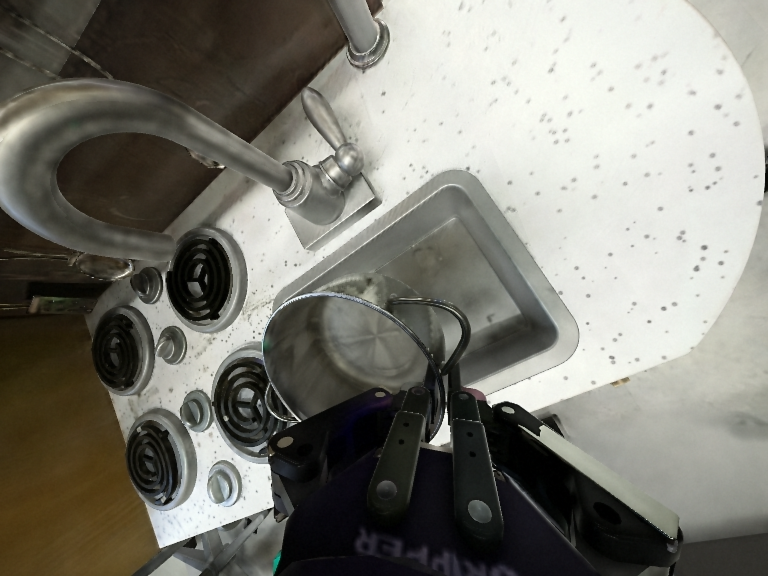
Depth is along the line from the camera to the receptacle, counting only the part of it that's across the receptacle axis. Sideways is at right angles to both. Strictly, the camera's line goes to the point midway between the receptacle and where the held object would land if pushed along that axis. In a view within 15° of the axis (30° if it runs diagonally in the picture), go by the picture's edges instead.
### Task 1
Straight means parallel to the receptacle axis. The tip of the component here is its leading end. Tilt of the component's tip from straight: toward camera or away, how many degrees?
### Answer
Toward, 11°
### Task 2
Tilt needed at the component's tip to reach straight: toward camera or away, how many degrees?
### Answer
Away, 11°
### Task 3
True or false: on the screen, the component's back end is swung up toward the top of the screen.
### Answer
False
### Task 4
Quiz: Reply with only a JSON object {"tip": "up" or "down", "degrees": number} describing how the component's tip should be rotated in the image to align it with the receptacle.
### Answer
{"tip": "down", "degrees": 18}
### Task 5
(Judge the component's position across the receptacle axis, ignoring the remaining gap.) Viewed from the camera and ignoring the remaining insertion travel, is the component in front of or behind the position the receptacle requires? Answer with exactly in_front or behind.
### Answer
behind
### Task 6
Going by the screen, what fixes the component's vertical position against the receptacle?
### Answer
Bring it higher
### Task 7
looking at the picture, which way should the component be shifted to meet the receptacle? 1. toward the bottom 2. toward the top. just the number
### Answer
2
